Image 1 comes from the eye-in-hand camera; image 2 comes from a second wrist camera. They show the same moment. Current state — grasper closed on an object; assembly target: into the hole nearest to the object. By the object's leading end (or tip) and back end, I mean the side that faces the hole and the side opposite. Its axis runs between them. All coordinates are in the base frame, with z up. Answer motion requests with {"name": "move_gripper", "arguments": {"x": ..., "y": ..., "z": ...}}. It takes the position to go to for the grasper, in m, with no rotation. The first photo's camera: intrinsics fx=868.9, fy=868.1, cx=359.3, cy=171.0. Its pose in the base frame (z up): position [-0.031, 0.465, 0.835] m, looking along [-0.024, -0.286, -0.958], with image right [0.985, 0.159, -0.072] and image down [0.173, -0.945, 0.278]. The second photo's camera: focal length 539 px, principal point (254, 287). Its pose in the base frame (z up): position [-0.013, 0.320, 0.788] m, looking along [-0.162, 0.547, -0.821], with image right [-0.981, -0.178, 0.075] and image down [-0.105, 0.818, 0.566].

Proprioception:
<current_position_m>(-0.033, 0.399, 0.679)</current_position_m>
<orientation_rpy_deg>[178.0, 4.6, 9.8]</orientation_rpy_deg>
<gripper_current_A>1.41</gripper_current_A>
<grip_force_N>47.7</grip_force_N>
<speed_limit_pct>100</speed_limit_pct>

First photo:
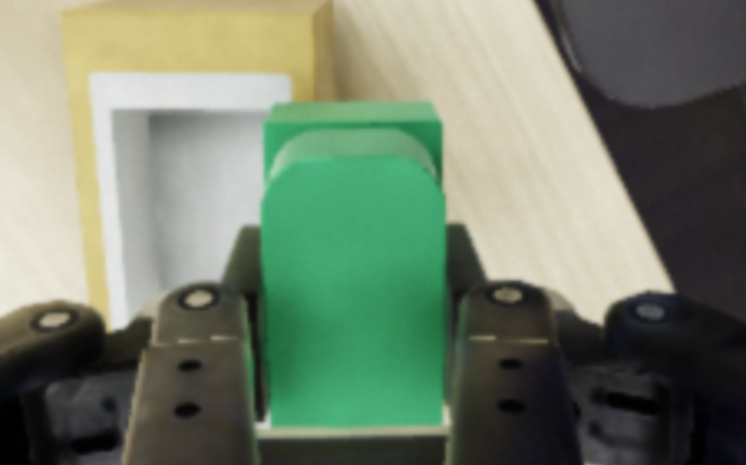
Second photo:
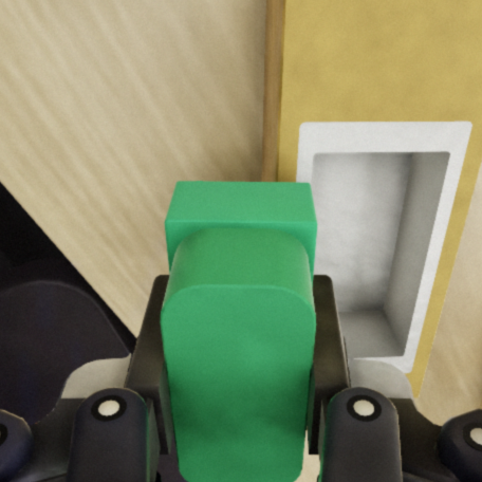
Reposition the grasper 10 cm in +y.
{"name": "move_gripper", "arguments": {"x": -0.033, "y": 0.499, "z": 0.679}}
